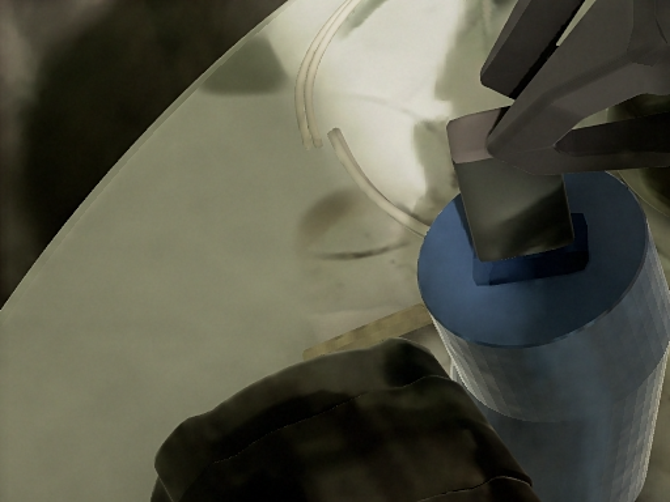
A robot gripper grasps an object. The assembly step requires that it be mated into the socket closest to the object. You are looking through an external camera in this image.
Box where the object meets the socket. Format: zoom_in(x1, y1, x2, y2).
zoom_in(420, 140, 630, 350)
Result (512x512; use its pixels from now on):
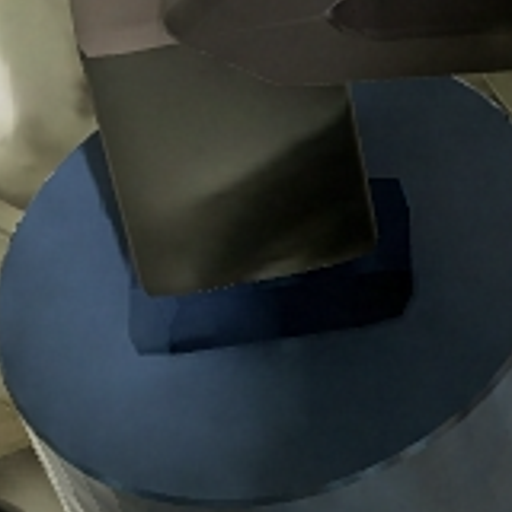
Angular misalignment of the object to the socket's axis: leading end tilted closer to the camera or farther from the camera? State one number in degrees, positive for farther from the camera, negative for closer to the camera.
2
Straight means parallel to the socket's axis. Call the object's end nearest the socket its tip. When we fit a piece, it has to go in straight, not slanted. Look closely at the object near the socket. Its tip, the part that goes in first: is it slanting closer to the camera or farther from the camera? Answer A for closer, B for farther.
B
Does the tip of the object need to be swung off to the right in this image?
Yes.
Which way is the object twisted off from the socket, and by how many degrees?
Counterclockwise, 8°
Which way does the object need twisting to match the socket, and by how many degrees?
Clockwise, 8°
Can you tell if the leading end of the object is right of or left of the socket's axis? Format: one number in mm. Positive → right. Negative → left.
-0.2
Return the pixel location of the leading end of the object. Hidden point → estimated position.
(253, 233)
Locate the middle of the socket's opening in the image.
(268, 266)
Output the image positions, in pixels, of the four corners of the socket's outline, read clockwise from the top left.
(130, 215), (408, 170), (413, 319), (128, 361)
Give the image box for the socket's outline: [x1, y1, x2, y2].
[128, 170, 413, 361]
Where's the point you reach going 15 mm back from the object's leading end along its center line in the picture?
(230, 129)
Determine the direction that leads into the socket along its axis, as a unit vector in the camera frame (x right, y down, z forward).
[0.32, 0.60, 0.73]
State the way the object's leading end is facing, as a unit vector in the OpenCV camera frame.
[0.22, 0.61, 0.76]
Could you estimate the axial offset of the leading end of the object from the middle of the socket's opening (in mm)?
4.9
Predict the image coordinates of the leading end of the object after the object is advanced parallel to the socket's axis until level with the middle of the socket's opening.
(266, 265)
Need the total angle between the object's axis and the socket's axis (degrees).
6
